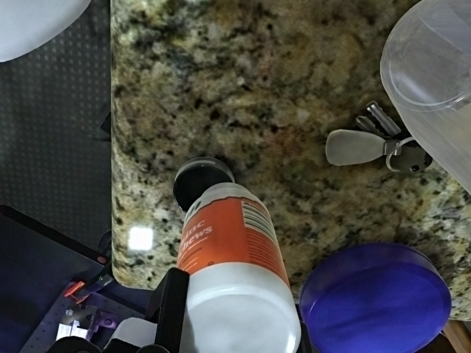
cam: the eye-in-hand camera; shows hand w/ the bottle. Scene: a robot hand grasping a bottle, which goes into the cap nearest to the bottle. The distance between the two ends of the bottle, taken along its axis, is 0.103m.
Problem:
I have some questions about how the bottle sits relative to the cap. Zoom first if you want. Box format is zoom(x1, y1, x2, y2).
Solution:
zoom(140, 83, 410, 353)
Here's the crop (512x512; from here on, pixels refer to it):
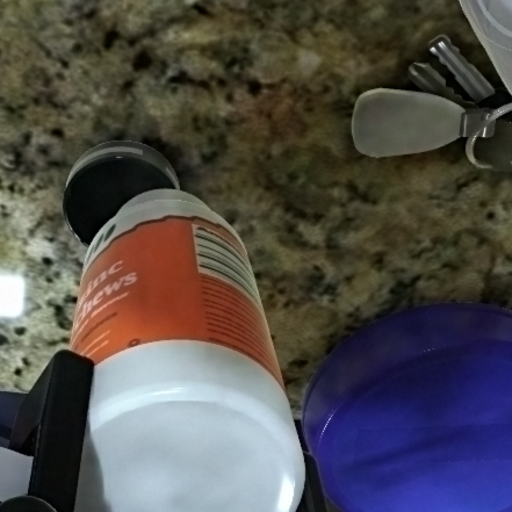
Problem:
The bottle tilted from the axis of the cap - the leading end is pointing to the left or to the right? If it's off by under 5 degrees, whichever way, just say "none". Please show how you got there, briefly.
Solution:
Leading end at (164, 239)
50 mm back along its center line: (169, 328)
If it were straight, that would be at (164, 342)
The difference has a component of 3.8 px to the right
At about 3.75 px/mm, that's 3.8 / 3.75 = 1.0 mm
Its back end leans asin(1.0 / 50) = 1° that way, so its leading end points to the left
=> none
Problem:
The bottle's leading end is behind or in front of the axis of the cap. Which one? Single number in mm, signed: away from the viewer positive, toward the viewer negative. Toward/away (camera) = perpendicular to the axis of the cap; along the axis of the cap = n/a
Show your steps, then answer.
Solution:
Leading end at (164, 239), cap at (121, 209)
Gap along the axis ≈ 8.4 mm
Pushed straight in, it lands at (164, 225)
Its miss has a component of 14.3 px away from the viewer
Scale that way ≈ 2.51 px/mm
Offset = 14.3 / 2.51 = 5.7 mm
=> 5.7
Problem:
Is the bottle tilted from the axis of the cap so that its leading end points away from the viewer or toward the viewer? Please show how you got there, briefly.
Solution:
If it were straight, the bottle would be seen about 33° from end-on
It's seen about 28° from end-on
Its back end leans 33 - 28 = 5° toward the viewer, so its leading end points away from the viewer
=> away
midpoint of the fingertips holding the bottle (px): (170, 419)
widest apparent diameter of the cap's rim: 111 px
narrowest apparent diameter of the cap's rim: 94 px
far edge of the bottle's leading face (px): (161, 286)
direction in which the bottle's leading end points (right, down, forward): [-0.05, -0.39, 0.92]
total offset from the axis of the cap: 16.1 mm
